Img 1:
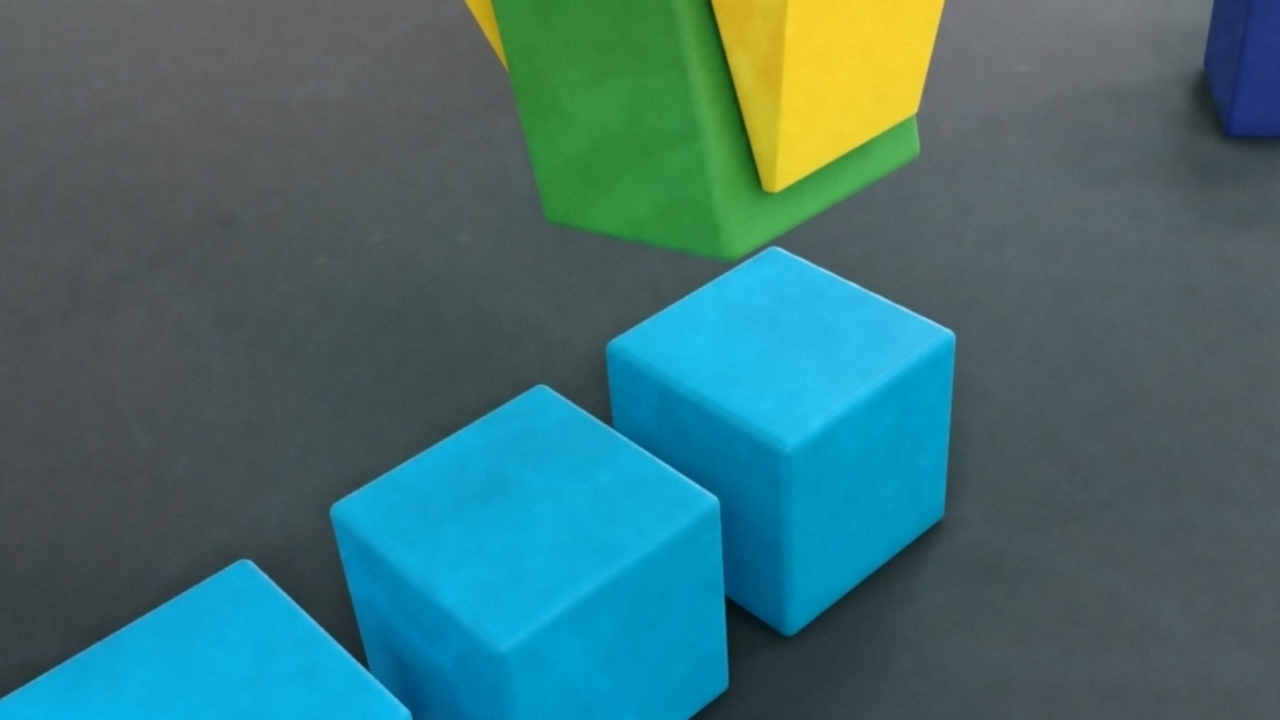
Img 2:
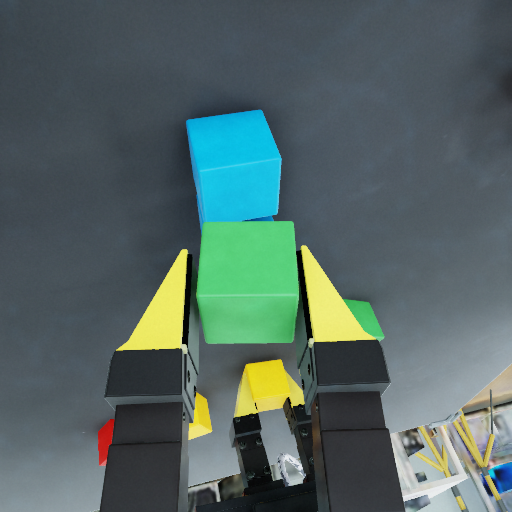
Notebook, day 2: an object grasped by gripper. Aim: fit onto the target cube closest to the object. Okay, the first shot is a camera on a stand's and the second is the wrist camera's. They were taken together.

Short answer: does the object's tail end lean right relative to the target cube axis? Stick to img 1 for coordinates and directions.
No
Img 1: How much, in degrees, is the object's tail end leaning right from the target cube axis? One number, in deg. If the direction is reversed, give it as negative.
-8.5
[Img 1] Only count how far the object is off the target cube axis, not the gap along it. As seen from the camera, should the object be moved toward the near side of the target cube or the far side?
far
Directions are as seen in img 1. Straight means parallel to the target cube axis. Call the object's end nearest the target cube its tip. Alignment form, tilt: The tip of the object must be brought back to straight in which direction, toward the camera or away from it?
The tip must be brought back 10.2° away from the camera.
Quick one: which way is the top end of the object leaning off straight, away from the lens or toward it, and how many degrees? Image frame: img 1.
Away from the lens, 10.2°
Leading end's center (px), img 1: [731, 192]
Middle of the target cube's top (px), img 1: [778, 336]
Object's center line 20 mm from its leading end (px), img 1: [696, 13]
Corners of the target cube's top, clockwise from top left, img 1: [599, 342], [773, 240], [961, 330], [785, 452]
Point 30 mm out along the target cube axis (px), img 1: [774, 108]
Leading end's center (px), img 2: [249, 248]
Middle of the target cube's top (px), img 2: [241, 195]
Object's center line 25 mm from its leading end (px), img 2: [248, 309]
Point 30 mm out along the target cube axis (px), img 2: [260, 258]
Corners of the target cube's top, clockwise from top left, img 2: [197, 171], [282, 158], [278, 215], [204, 228]
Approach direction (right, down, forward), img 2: [-0.23, -0.78, 0.58]
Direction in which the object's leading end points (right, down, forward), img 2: [-0.01, -0.79, 0.61]
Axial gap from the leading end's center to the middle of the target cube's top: 21 mm
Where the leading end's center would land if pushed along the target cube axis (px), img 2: [236, 205]
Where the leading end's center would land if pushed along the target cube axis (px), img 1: [737, 348]
